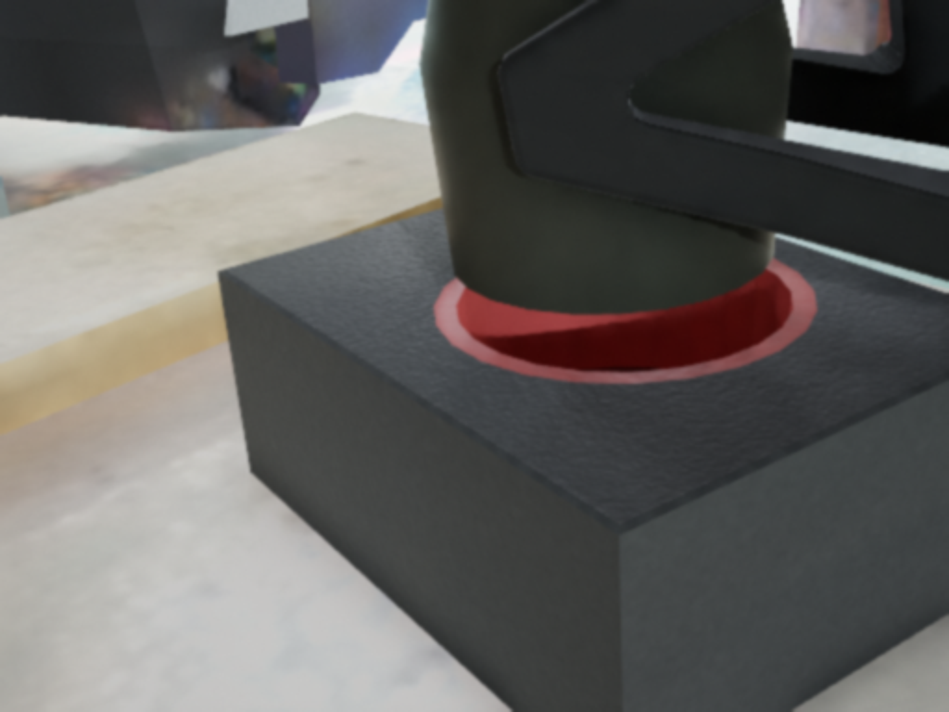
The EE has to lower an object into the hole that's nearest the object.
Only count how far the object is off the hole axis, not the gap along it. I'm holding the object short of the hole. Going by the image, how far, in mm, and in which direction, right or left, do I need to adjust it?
2 mm, right
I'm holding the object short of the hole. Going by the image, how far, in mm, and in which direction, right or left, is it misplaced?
2 mm, left
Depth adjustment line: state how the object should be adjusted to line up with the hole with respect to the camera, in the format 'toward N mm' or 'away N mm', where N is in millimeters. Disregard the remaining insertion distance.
away 4 mm
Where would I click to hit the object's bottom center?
[610, 251]
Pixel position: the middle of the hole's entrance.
[621, 298]
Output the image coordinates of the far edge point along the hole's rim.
[620, 240]
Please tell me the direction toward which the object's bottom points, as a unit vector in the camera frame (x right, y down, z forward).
[0.08, 0.90, 0.42]
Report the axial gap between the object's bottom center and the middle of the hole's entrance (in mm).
9 mm
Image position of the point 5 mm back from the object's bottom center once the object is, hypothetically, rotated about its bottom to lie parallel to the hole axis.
[609, 219]
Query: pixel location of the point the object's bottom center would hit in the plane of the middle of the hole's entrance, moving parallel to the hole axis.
[611, 308]
